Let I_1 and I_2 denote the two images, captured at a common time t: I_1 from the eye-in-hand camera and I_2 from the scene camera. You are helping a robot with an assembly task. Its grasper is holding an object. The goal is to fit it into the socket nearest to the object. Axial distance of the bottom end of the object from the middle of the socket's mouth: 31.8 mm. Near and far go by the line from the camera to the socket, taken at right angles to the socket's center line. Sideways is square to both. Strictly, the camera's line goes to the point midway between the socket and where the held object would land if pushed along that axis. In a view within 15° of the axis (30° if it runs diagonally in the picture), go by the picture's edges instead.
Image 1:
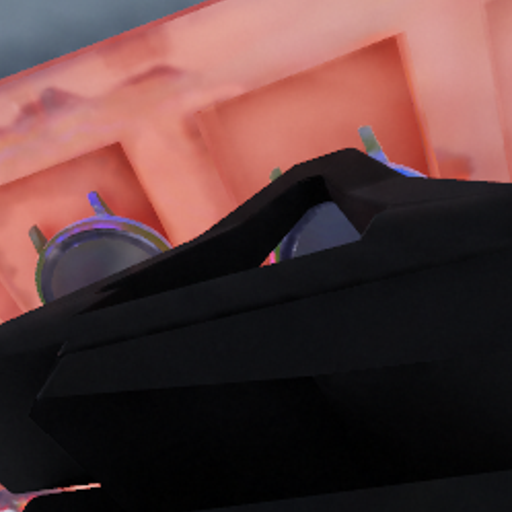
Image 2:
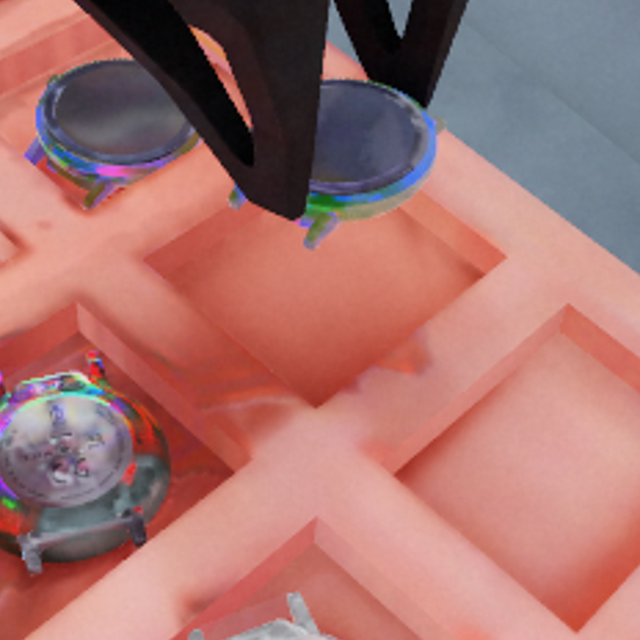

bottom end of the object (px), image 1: (363, 238)
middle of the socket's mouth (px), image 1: (336, 190)
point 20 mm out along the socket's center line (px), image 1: (350, 217)
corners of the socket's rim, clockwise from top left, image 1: (189, 113), (406, 29), (459, 253), (280, 318)
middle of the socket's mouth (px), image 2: (331, 258)
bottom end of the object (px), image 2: (341, 170)
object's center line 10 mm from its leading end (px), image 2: (340, 136)
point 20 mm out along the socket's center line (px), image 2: (337, 203)
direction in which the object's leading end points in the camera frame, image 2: [-0.07, 0.69, 0.72]
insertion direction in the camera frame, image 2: [-0.18, 0.63, 0.75]
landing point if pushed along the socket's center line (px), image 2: (332, 261)
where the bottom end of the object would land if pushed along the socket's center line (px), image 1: (339, 190)

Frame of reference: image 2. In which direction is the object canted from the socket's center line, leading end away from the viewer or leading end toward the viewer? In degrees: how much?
toward, 3 deg

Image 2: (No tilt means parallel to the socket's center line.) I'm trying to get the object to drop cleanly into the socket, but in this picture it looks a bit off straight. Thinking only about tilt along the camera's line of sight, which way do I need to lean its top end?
Toward the camera

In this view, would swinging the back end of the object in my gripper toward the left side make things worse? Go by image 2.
Yes

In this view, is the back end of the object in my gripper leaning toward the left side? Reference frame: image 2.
Yes

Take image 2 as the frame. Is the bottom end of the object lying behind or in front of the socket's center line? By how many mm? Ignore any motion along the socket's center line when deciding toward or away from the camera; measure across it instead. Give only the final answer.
in front, 1 mm

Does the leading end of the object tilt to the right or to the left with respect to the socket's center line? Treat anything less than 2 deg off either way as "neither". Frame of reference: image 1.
right

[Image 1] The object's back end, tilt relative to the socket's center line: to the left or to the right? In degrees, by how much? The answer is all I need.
left, 7 deg
